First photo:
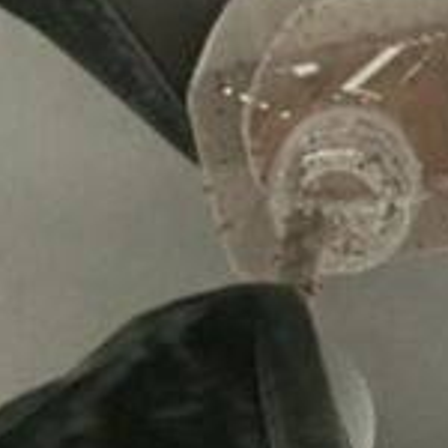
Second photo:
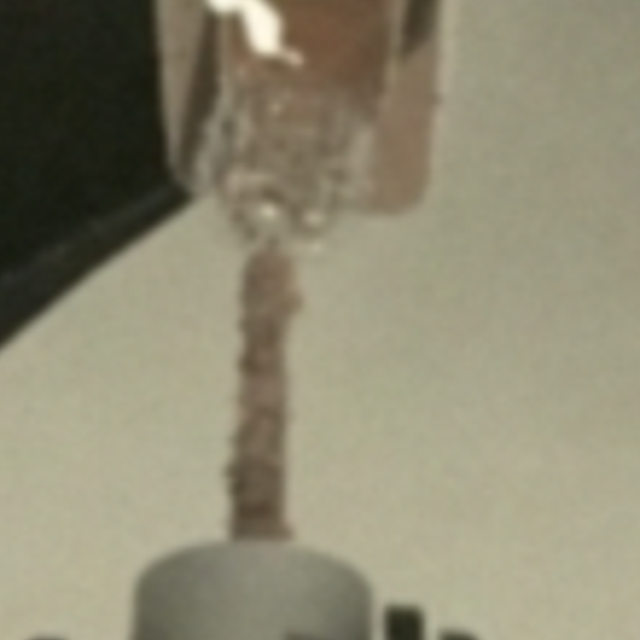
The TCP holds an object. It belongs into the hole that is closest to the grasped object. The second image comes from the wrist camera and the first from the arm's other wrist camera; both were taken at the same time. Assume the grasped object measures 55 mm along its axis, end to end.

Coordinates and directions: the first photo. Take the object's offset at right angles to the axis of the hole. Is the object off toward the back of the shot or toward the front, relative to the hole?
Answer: Toward the back
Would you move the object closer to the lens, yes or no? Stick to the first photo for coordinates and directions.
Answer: Yes
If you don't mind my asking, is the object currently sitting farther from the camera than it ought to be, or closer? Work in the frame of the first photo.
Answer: farther
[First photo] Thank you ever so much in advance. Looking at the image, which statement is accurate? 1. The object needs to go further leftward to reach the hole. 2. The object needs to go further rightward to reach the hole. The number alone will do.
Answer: 2
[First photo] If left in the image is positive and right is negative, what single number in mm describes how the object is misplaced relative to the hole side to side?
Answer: +1.6 mm
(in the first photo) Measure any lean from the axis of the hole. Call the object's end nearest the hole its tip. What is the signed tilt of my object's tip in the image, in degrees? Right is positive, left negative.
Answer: -3°
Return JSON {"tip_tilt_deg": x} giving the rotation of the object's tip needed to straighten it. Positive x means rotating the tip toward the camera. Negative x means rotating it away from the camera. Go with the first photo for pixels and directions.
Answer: {"tip_tilt_deg": -5}
